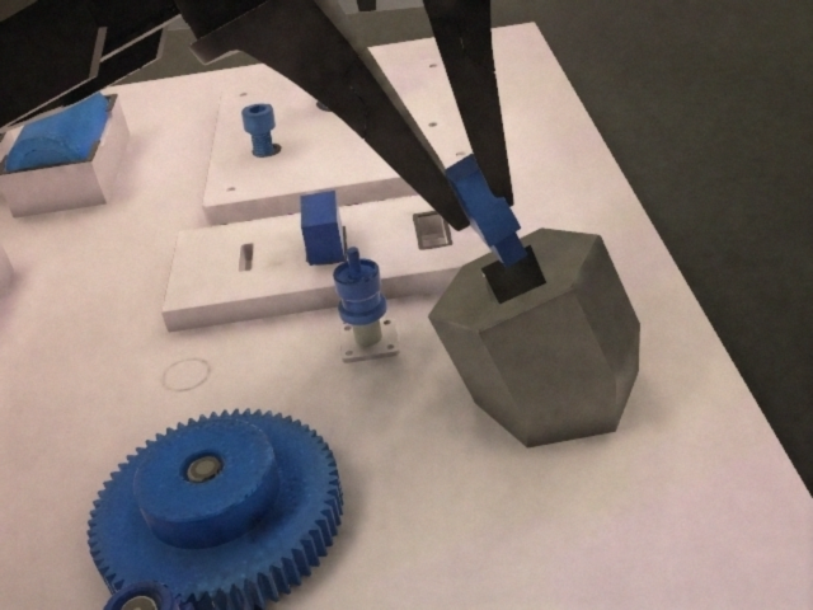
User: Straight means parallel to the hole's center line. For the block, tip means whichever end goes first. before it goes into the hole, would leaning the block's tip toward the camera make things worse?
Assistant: no

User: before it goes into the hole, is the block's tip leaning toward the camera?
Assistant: no

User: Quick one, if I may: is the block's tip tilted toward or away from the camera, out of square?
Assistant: Away

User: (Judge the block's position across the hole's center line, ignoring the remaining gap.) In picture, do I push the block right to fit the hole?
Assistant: No

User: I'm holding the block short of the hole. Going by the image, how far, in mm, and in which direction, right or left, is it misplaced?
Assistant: 1 mm, right

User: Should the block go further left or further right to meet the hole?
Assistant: left

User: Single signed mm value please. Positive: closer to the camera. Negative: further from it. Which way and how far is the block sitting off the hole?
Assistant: -5

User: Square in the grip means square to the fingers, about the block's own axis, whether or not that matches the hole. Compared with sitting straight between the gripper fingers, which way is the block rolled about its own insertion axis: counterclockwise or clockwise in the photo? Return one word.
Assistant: counterclockwise

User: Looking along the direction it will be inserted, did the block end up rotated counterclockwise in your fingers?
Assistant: Yes

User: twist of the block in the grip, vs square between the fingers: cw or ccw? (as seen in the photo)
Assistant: ccw

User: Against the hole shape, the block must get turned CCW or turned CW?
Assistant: CW

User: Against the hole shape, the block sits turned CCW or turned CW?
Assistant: CCW
